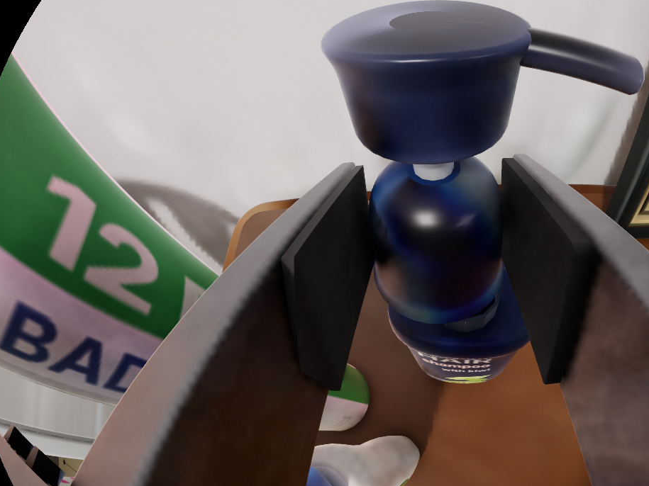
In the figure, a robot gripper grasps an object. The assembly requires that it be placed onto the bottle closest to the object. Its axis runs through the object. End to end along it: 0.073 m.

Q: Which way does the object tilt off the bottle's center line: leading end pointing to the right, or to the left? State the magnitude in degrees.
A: left, 2 deg

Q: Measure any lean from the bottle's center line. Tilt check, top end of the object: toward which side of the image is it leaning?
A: Right

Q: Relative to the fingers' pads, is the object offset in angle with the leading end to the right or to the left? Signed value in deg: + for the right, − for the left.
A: 0

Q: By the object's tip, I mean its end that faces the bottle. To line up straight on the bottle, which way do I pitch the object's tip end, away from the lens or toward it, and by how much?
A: Away from the lens, 5°

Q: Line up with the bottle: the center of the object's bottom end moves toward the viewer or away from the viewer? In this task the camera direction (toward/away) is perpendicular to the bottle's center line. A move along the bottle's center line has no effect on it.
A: away

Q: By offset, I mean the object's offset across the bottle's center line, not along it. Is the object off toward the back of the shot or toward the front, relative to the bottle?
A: Toward the front

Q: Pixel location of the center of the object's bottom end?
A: (438, 262)

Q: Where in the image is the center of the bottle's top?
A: (465, 285)

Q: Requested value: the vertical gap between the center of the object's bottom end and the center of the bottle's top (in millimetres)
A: 38 mm

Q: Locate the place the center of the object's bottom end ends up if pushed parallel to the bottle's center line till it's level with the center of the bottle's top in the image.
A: (443, 303)

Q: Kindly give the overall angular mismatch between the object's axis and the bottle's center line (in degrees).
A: 6 deg
